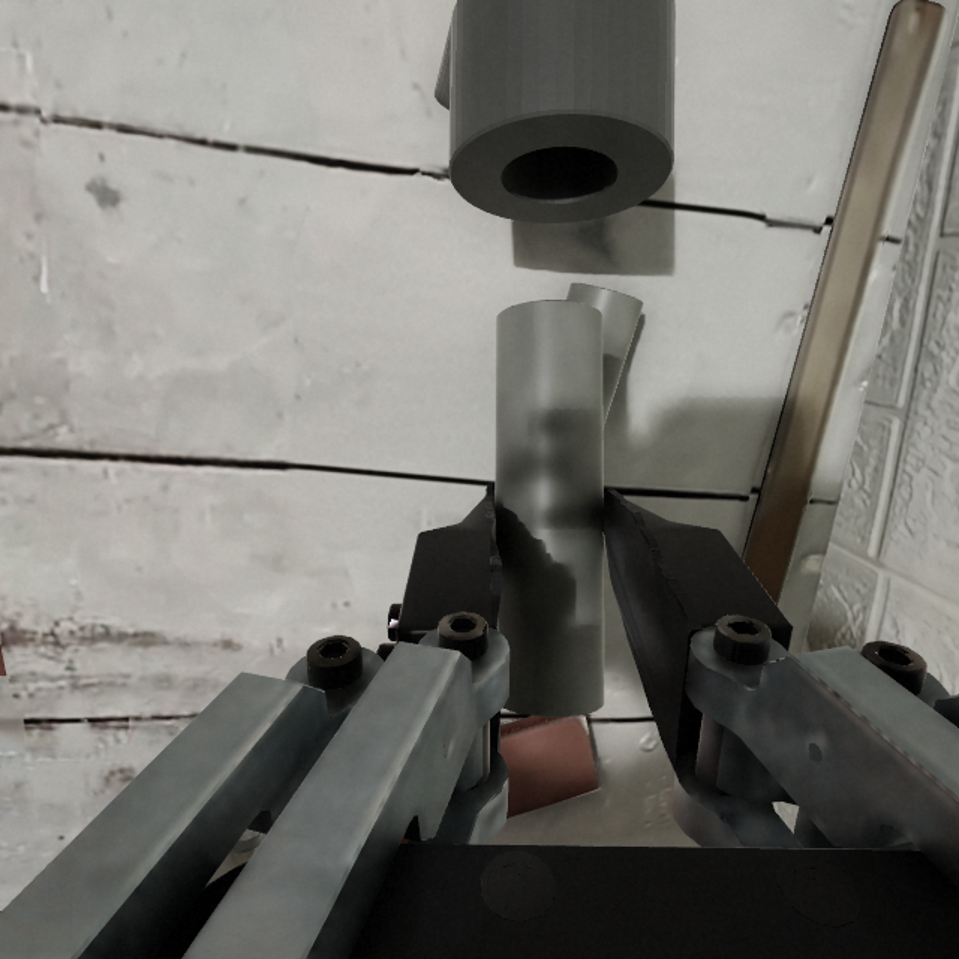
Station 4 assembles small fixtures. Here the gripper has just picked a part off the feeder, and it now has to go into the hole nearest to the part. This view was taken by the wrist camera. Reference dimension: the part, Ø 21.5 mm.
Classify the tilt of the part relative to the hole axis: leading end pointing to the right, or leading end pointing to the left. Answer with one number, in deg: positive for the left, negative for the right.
1
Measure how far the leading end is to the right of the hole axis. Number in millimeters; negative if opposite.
-1.7
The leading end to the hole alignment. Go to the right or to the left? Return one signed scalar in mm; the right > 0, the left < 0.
1.7
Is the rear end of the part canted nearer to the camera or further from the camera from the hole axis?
nearer
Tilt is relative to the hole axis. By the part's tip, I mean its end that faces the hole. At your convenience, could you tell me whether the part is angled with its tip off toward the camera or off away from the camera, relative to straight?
Away
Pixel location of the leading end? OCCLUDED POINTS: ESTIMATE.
(548, 317)
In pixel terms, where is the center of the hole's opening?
(558, 177)
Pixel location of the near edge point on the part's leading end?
(548, 299)
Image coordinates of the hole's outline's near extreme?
(559, 146)
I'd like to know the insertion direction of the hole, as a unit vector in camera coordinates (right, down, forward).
[0.01, -1.00, 0.02]
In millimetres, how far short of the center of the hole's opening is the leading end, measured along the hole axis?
27.8 mm
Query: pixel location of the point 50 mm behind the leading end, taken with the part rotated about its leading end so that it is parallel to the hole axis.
(545, 561)
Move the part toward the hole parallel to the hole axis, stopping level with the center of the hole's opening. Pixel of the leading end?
(550, 183)
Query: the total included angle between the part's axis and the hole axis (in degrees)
3 deg
